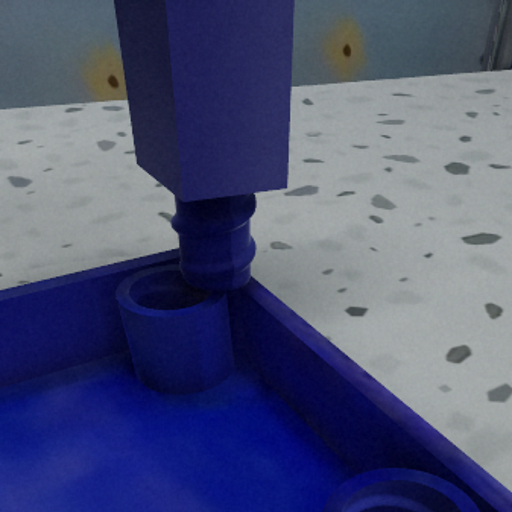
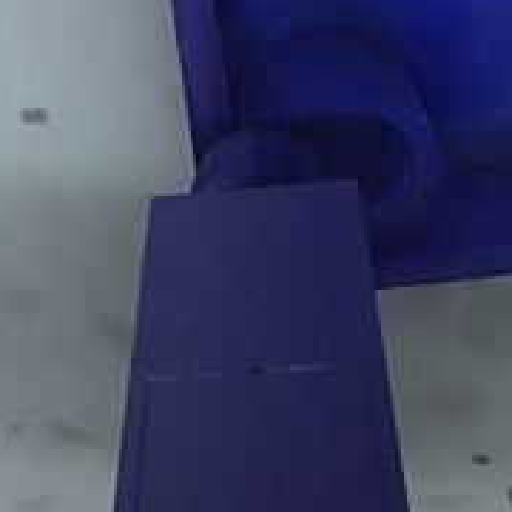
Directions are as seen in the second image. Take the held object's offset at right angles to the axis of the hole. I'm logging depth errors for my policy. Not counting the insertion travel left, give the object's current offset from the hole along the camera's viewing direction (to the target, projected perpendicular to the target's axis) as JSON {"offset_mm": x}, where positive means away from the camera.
{"offset_mm": -3.7}

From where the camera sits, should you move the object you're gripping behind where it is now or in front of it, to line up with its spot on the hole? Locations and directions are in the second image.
Behind

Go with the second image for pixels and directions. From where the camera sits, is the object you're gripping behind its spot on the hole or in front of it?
In front

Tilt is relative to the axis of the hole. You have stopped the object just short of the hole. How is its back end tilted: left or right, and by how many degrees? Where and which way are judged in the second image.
Left, 3°

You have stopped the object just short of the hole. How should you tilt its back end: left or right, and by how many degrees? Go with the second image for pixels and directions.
Right, 3°

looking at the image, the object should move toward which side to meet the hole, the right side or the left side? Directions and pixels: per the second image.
the right side
